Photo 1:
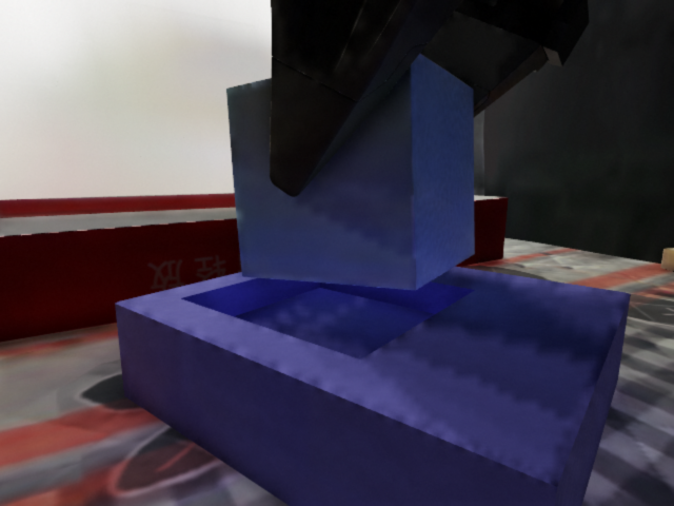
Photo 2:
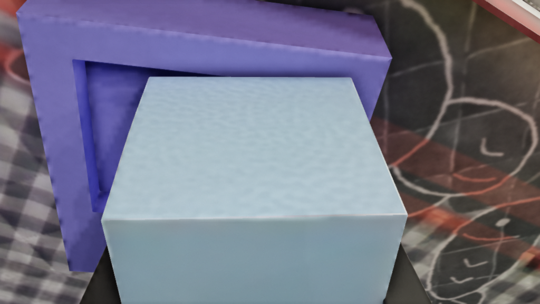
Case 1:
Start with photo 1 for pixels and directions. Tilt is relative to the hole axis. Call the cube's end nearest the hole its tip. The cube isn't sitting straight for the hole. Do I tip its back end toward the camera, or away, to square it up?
Toward
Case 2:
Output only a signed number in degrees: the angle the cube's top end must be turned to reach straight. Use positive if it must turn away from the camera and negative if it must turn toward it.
-3
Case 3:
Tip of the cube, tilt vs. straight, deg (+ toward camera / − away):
3°
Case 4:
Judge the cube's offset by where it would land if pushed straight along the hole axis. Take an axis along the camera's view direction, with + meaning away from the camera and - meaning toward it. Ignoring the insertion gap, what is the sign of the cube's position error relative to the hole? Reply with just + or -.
+
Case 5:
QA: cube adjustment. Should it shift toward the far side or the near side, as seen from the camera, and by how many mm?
Near side, 21 mm
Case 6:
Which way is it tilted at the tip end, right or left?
right
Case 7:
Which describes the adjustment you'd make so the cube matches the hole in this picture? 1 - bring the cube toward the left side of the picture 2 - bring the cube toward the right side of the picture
1
